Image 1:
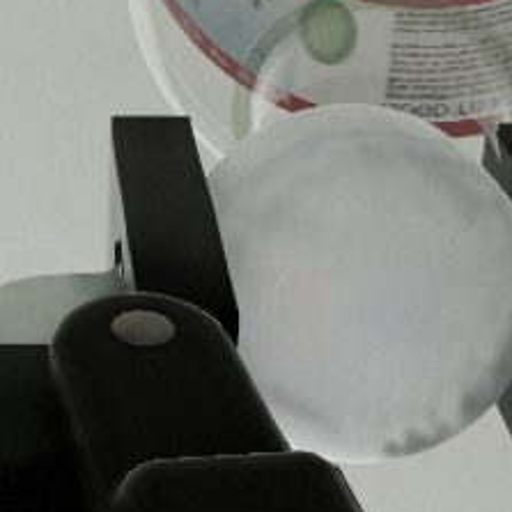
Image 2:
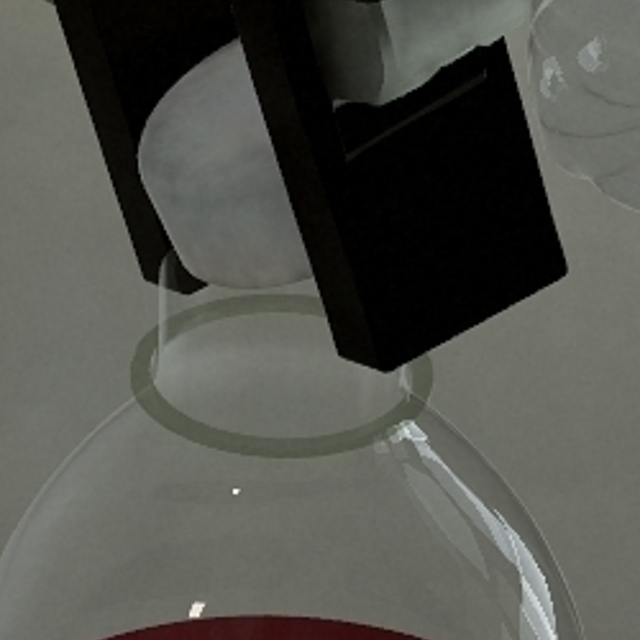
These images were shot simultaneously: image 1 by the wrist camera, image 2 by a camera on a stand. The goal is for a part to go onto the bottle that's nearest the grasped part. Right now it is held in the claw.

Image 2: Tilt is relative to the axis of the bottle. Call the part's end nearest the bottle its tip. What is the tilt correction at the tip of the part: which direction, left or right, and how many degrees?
Left, 25.7°

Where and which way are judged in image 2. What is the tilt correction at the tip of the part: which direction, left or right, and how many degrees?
Left, 25.7°

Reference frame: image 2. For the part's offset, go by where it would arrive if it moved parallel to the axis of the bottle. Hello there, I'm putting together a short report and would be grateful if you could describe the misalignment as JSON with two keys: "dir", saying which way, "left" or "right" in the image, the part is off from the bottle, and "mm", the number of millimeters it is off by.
{"dir": "right", "mm": 3.4}

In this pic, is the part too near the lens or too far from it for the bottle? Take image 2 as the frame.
Too far

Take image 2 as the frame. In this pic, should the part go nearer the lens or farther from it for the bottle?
Nearer

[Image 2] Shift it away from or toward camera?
Toward

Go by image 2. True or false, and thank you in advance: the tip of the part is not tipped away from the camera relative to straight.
False

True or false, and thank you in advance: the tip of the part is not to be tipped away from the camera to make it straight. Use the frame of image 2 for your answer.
True

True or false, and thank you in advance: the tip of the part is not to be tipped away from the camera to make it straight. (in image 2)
True
